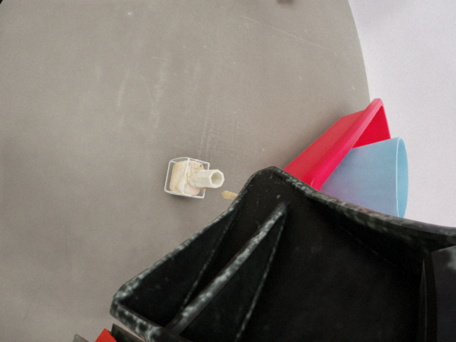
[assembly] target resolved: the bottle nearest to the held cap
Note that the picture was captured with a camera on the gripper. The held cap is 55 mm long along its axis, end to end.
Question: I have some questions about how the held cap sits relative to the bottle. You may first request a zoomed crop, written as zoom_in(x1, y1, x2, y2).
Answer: zoom_in(160, 140, 260, 240)
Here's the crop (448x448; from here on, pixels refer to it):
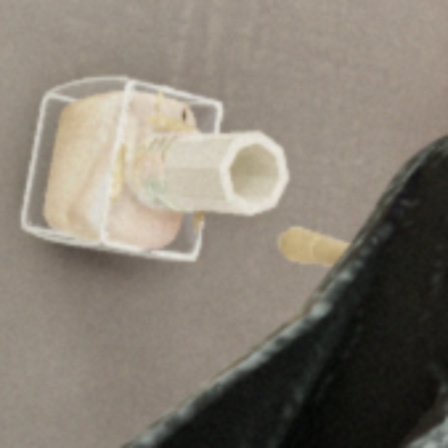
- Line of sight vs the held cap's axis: 30.5°

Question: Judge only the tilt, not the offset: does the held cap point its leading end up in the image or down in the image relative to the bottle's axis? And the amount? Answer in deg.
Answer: Up, 2.7°
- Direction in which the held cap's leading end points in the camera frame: [-0.51, -0.02, 0.86]
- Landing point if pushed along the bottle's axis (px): x=269, y=239

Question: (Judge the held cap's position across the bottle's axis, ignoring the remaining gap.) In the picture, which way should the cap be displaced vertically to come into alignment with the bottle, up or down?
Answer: Up

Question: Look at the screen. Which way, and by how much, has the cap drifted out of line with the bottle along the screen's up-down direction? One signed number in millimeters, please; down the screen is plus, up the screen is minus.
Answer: +8.8 mm
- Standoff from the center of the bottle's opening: 0.0035 m

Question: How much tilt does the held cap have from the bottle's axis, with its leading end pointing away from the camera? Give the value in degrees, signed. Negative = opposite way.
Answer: 4.6

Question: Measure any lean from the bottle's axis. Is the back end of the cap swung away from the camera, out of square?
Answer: No
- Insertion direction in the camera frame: [-0.58, 0.02, 0.81]

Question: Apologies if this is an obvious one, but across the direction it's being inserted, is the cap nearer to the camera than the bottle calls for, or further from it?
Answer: further
